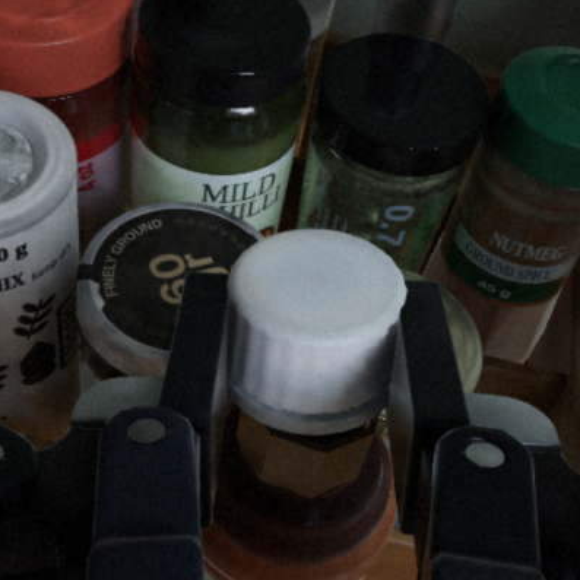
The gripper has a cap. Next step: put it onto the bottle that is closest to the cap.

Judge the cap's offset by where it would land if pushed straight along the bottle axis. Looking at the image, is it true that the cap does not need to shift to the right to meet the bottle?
No
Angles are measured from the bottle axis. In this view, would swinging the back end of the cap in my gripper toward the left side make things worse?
Yes
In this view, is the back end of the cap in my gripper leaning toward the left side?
Yes
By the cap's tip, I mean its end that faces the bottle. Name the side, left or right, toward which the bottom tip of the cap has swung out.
right
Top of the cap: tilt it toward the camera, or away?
Toward
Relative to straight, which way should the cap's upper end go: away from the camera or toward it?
Its upper end should go toward the camera.
